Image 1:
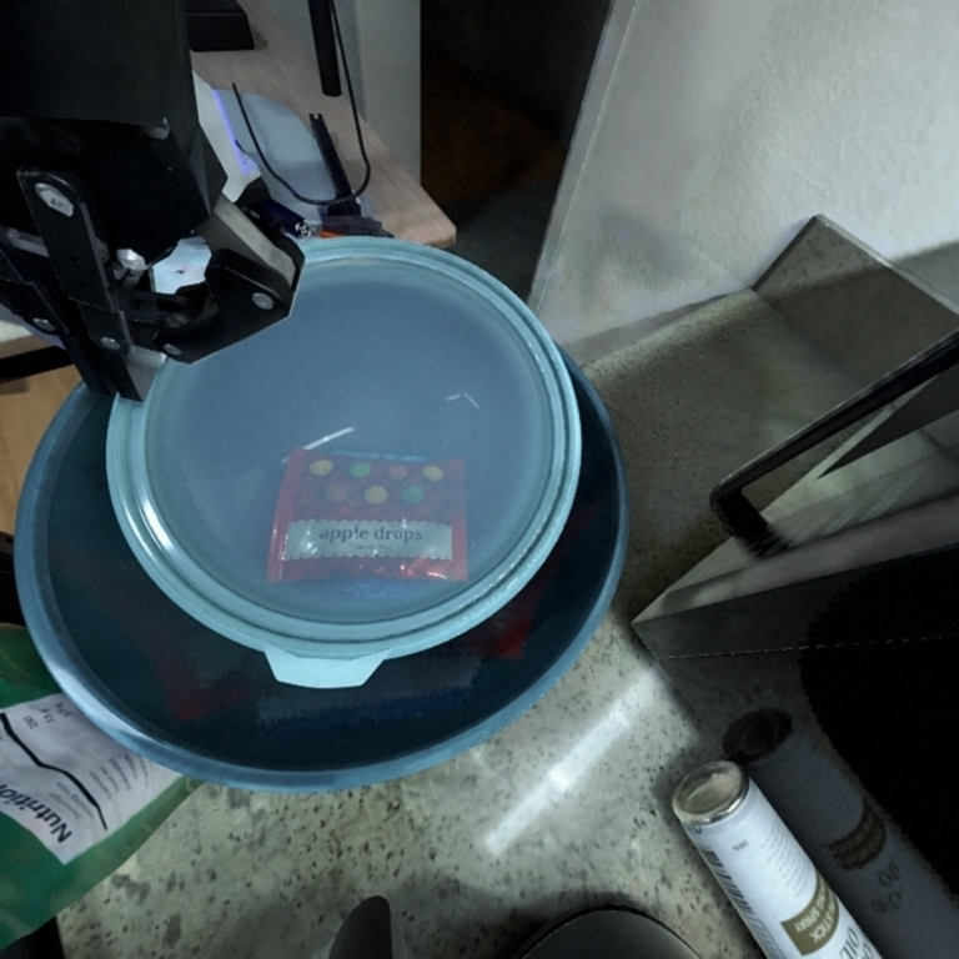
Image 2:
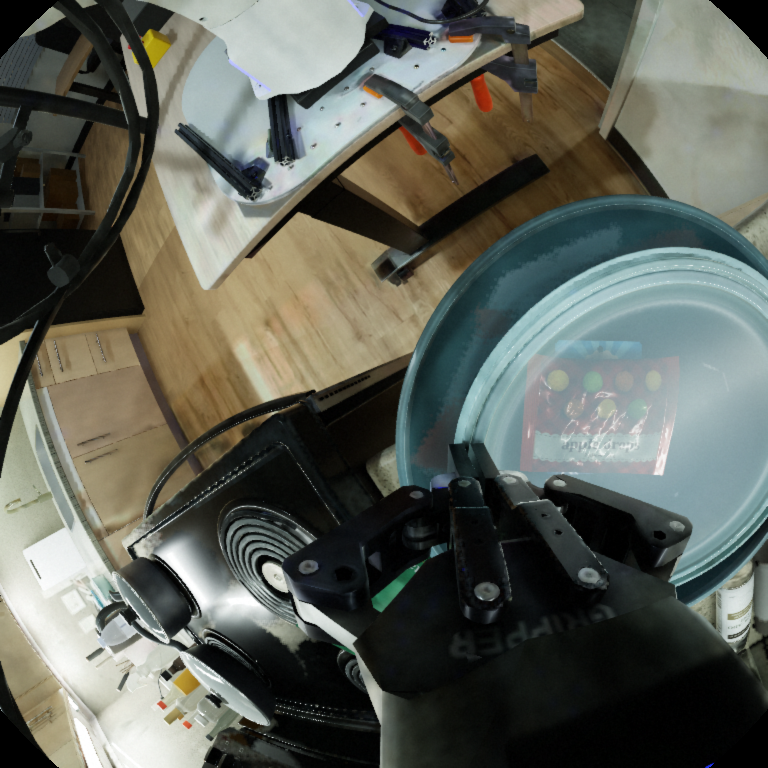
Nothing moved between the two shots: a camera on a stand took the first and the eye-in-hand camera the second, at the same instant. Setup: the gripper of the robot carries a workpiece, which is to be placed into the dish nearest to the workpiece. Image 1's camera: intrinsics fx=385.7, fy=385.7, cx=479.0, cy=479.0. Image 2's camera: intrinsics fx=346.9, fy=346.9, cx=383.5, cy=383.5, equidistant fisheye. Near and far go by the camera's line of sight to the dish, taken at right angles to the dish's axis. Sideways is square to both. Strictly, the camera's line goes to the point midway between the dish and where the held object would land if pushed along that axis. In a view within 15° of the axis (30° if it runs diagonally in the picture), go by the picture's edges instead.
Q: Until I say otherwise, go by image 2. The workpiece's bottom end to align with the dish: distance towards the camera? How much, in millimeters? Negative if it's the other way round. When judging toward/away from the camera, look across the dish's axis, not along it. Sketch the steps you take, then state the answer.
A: Image 2: leading end at [647, 474], dish at [639, 463]
Image 1: leading end at [363, 430], dish at [366, 446]
Let g be the gap along the axis, d the offset away from image 2's camera, and s the offset downward in image 2
s ≈ 0.0 mm
In image 2 it looks 7.9 mm out along the axis: 0.52 g + 0.85 d = 7.9
In image 1 it looks 7.9 mm out along the axis: 0.54 g - 0.75 d - 0.39 s = 7.9
Solving: g = 14.9 mm, d = 0.2 mm
Final answer: 0.2

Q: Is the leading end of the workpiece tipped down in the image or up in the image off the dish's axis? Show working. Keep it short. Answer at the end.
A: Leading end at [647, 474]
10 mm back along its center line: [652, 486]
If it were straight, that would be at [653, 483]
The difference has a component of 2.4 px down in the image
At about 1.9 px/mm, that's 2.4 / 1.9 = 1.3 mm
Its back end leans asin(1.3 / 10) = 7° that way, so its leading end points up in the image
Final answer: up
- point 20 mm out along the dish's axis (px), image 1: [361, 424]
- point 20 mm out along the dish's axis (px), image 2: [650, 478]
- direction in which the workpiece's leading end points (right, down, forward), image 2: [0.36, -0.38, 0.85]
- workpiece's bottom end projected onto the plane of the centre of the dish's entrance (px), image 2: [640, 463]
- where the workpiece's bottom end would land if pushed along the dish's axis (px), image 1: [366, 446]

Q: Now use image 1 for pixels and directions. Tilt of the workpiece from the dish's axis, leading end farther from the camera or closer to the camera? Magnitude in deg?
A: farther, 10 degrees

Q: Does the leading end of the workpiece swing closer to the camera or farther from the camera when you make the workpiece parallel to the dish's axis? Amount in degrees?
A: closer, 10 degrees
